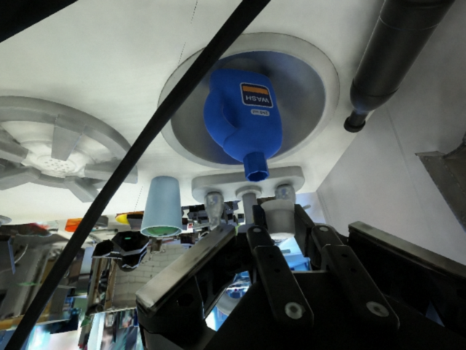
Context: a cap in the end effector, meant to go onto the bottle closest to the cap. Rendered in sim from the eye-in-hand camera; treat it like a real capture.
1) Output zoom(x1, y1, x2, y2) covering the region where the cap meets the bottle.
zoom(220, 150, 320, 250)
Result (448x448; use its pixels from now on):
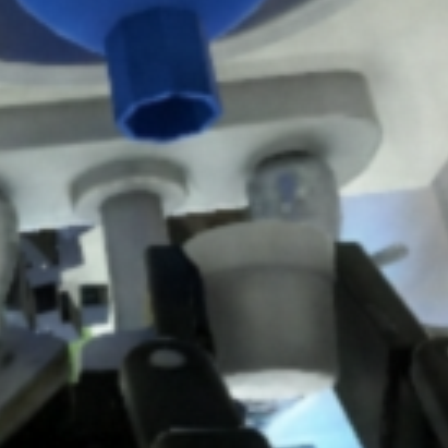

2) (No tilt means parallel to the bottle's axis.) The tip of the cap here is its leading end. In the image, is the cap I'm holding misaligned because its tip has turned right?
Yes

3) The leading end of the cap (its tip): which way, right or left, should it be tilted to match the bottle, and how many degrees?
Left, 6.0°
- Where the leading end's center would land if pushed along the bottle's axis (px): [223, 100]
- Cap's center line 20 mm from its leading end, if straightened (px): [281, 366]
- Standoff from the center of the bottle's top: 2.91 cm
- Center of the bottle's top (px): [169, 118]
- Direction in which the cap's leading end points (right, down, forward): [0.00, -0.87, 0.49]

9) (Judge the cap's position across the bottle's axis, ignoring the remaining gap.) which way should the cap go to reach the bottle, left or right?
left

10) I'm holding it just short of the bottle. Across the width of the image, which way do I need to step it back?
To the left.
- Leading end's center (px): [255, 248]

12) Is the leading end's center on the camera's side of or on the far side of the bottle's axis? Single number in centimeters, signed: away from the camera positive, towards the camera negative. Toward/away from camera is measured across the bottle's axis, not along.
-0.30
